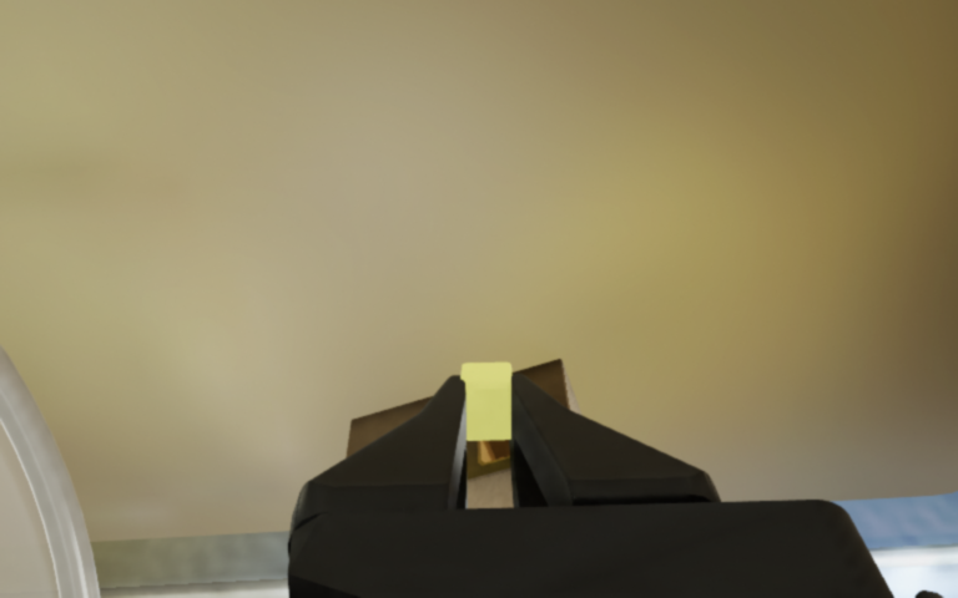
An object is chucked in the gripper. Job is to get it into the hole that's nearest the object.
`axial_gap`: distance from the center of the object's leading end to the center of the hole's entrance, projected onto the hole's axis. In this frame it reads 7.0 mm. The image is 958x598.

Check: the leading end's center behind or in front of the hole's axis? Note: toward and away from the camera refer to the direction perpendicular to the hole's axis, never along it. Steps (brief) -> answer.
Leading end at [488, 429], hole at [507, 439]
Gap along the axis ≈ 7.0 mm
Pushed straight in, it lands at [499, 455]
Its miss has a component of 11.1 px toward the viewer
Scale that way ≈ 2.94 px/mm
Offset = 11.1 / 2.94 = 3.8 mm
Answer: in front
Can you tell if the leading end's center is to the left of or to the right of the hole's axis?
left
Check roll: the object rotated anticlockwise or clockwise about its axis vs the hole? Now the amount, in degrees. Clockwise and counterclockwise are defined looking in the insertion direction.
clockwise, 3°
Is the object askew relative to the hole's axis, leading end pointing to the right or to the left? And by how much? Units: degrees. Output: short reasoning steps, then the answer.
Leading end at [488, 429]
10 mm back along its center line: [486, 389]
If it were straight, that would be at [472, 392]
The difference has a component of 13.9 px to the right
At about 5.04 px/mm, that's 13.9 / 5.04 = 2.8 mm
Its back end leans asin(2.8 / 10) = 16° that way, so its leading end points to the left
Answer: left, 16°
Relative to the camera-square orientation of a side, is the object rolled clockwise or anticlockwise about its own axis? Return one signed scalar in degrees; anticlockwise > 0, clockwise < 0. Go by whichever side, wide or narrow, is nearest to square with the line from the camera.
-3
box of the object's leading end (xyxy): [463, 415, 513, 443]
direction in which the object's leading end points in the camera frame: [0.05, 0.87, 0.49]
